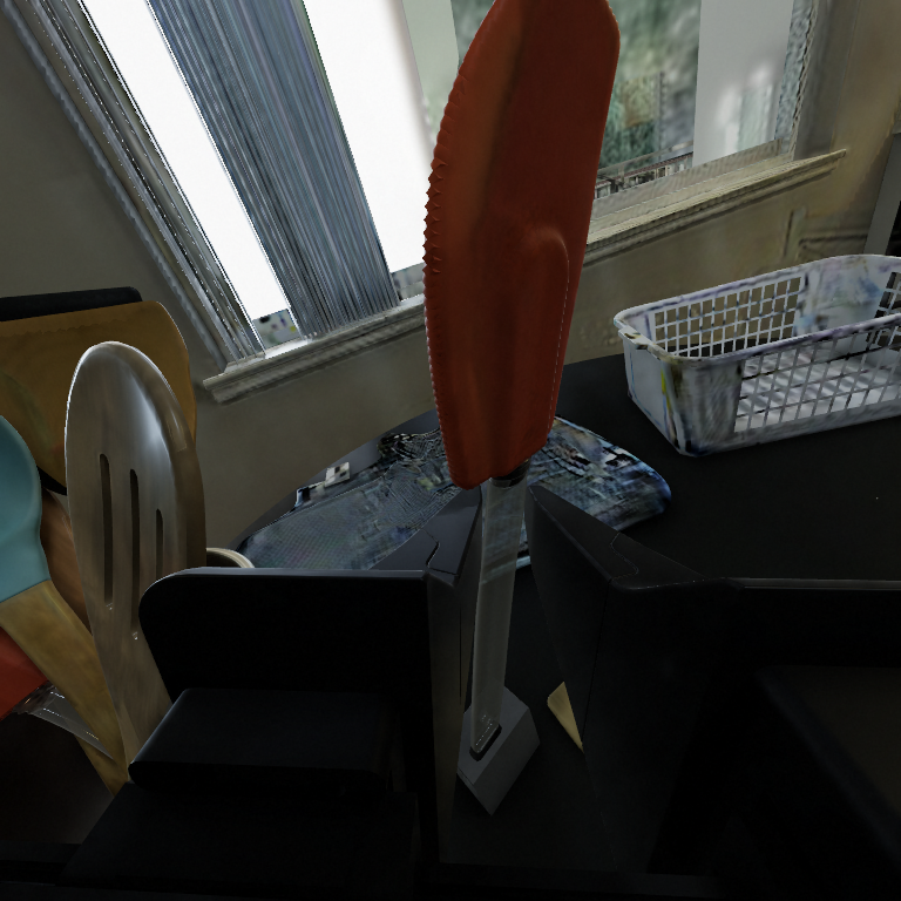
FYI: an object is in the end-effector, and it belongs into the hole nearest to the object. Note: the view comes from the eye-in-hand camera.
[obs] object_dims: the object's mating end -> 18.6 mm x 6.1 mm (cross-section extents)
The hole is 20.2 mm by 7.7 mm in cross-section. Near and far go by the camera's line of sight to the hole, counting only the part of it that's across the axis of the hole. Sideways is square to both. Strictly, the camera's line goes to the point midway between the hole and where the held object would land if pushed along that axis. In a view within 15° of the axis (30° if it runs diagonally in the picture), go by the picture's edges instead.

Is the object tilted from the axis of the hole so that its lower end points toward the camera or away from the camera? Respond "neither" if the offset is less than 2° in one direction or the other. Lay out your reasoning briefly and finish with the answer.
Lower end at (485, 736)
50 mm back along its center line: (488, 688)
If it were straight, that would be at (461, 686)
The difference has a component of 15.8 px toward the camera
At about 2.32 px/mm, that's 15.8 / 2.32 = 6.8 mm
Its tail end leans asin(6.8 / 50) = 8° that way, so its lower end points away from the camera
=> away

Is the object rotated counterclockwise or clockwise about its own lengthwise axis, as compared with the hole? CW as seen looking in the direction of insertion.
counterclockwise

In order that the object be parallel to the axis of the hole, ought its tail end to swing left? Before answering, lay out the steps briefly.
Lower end at (485, 736)
50 mm back along its center line: (488, 688)
If it were straight, that would be at (461, 686)
The difference has a component of 23.7 px right
At about 2.36 px/mm, that's 23.7 / 2.36 = 10.0 mm
Its tail end leans asin(10.0 / 50) = 12° that way, so its lower end points left
=> yes
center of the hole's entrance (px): (485, 739)
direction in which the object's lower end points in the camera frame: [0.02, 0.83, 0.56]
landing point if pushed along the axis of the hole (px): (486, 739)
